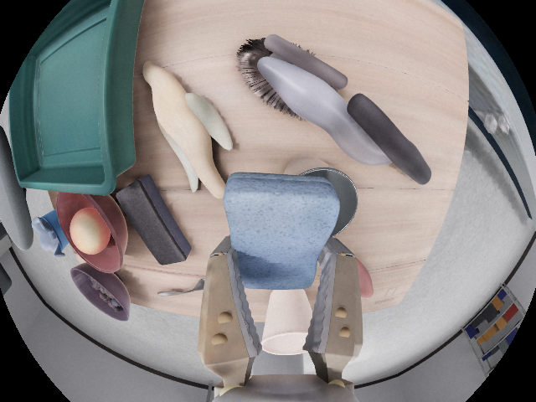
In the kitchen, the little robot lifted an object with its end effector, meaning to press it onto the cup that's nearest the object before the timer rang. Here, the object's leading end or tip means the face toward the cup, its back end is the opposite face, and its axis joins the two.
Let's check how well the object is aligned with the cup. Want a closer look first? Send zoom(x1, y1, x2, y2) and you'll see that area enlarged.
zoom(140, 70, 410, 340)
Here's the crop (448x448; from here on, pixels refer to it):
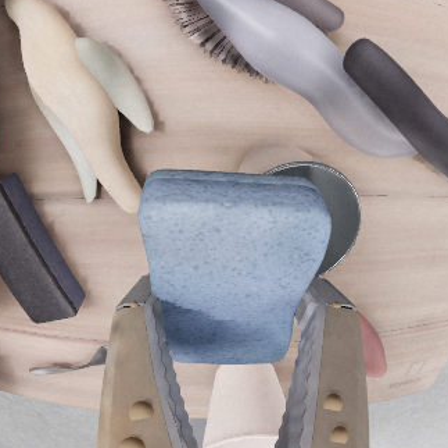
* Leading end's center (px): (229, 275)
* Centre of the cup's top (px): (299, 228)
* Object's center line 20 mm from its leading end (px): (230, 313)
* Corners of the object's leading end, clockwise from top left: (139, 167), (326, 168), (280, 334), (171, 335)
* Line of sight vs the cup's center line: 31°
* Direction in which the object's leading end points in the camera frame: [0.01, -0.65, 0.76]
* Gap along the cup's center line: 0.0163 m
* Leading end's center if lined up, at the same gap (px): (307, 245)
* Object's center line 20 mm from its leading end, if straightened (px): (231, 304)
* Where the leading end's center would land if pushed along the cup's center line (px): (228, 256)
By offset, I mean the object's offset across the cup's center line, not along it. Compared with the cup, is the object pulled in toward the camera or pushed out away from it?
Pushed out
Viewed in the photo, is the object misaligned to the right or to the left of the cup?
Left
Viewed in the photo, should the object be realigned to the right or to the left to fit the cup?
Right
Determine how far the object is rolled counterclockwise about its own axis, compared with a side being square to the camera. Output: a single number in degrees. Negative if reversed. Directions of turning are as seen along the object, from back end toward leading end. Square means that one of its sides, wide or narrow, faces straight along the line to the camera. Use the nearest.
-3
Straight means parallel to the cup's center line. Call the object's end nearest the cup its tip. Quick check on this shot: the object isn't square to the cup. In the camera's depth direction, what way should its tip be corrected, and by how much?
Away from the camera, 14°
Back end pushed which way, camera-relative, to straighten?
Toward the camera.
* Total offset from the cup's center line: 0.0371 m
